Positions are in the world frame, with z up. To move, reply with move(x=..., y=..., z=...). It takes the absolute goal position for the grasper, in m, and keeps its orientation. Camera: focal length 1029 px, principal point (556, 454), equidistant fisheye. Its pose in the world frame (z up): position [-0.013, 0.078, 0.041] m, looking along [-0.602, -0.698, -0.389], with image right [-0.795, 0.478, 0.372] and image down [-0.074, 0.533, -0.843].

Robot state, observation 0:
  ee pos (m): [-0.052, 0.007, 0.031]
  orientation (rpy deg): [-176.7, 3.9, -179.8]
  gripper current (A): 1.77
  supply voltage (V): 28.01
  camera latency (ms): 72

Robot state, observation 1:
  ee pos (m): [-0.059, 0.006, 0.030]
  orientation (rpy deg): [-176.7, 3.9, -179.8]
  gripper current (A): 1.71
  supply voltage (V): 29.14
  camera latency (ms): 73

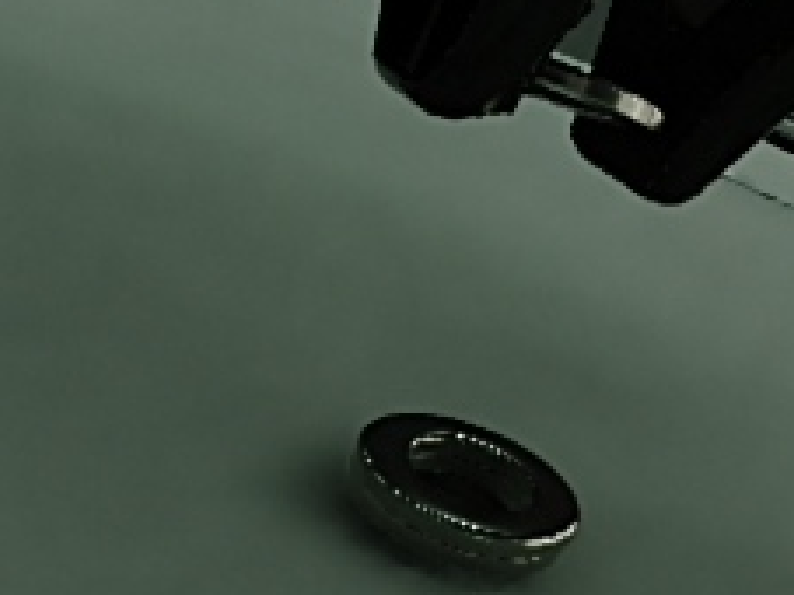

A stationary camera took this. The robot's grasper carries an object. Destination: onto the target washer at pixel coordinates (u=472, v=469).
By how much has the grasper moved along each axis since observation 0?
[-0.007, -0.001, -0.001]

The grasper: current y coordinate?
0.006 m
